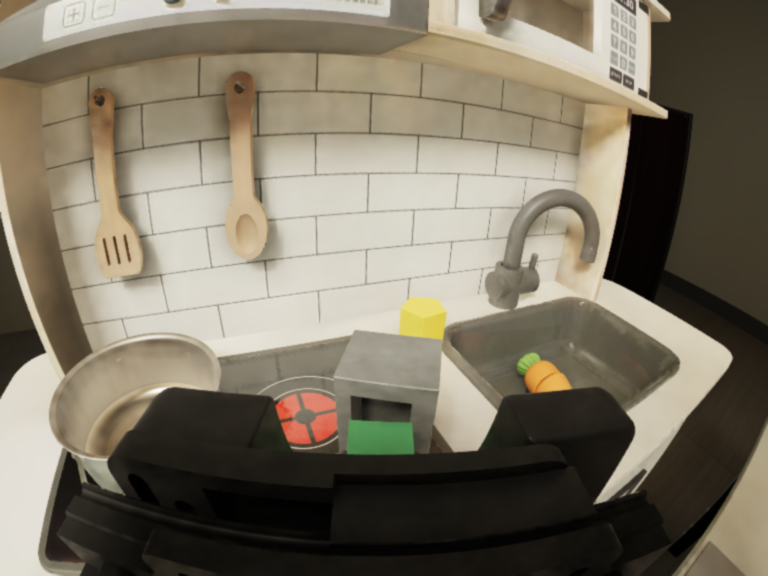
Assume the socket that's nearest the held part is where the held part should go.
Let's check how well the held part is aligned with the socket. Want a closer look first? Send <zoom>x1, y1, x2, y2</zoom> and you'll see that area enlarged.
<zoom>320, 360, 480, 520</zoom>
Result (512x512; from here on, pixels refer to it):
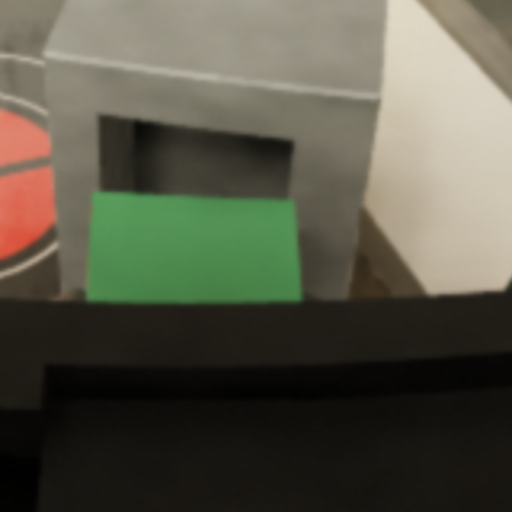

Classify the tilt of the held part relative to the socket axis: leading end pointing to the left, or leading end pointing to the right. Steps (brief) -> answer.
Leading end at (179, 265)
10 mm back along its center line: (180, 327)
If it were straight, that would be at (166, 318)
The difference has a component of 15.7 px to the right
At about 7.3 px/mm, that's 15.7 / 7.3 = 2.2 mm
Its rear end leans asin(2.2 / 10) = 13° that way, so its leading end points to the left
Final answer: Left

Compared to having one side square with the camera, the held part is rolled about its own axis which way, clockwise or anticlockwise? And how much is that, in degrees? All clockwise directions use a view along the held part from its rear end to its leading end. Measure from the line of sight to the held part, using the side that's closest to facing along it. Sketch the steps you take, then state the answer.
Across its leading end, its midline runs from (87, 260) to (271, 268)
Square to the camera, that would run from (87, 264) to (272, 264)
So it's rolled about 6° clockwise
Final answer: Clockwise, 6°

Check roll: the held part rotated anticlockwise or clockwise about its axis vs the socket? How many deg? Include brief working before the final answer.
Across its leading end, its midline runs from (87, 260) to (271, 268)
Matched to the socket, that would run from (87, 264) to (272, 264)
So it's rolled about 6° clockwise
Final answer: Clockwise, 6°

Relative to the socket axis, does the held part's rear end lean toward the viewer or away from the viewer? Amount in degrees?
Away, 11°

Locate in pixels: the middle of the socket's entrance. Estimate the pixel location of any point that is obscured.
(191, 223)

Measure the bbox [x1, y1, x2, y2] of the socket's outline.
[97, 113, 294, 316]

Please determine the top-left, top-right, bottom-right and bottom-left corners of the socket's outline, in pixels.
(97, 113), (294, 140), (274, 316), (105, 291)

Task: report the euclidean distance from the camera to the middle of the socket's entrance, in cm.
17.5 cm

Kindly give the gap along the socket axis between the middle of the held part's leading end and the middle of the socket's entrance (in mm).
8.8 mm

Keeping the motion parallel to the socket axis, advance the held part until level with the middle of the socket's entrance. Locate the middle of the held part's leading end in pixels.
(190, 222)
